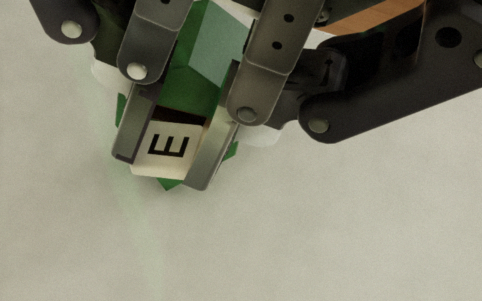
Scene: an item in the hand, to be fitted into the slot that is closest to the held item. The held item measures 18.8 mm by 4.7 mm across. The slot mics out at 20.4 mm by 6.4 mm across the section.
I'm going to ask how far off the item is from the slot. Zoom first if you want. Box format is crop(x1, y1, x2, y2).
crop(130, 80, 240, 190)
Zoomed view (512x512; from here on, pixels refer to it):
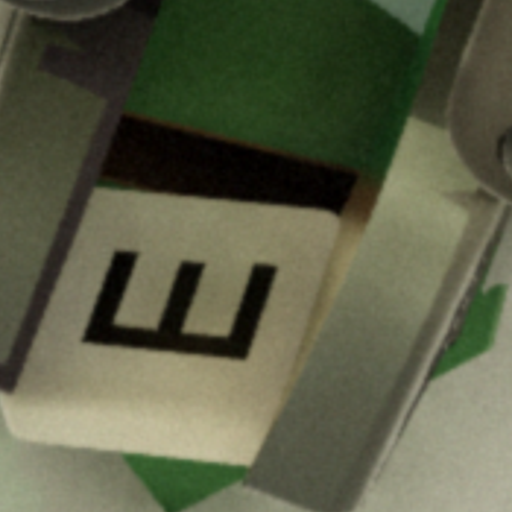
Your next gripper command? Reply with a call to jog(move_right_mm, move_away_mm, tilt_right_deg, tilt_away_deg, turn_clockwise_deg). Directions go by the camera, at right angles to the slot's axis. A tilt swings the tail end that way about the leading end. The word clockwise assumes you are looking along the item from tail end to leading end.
jog(0.0, 0.1, 1, -1, 15)
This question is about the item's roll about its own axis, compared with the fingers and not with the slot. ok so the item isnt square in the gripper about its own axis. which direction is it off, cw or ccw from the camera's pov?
ccw
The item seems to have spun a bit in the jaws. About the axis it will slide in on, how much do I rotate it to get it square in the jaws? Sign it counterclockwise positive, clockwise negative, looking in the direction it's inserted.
-23°
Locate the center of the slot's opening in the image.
(227, 174)
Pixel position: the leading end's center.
(214, 216)
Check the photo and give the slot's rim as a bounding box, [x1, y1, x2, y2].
[74, 104, 383, 243]
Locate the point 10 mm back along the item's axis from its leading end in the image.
(174, 330)
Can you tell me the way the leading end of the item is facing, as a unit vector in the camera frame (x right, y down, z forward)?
[0.21, -0.75, 0.63]
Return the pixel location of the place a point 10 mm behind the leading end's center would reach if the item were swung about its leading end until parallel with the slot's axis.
(178, 329)
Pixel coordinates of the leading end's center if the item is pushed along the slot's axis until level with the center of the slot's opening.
(228, 173)
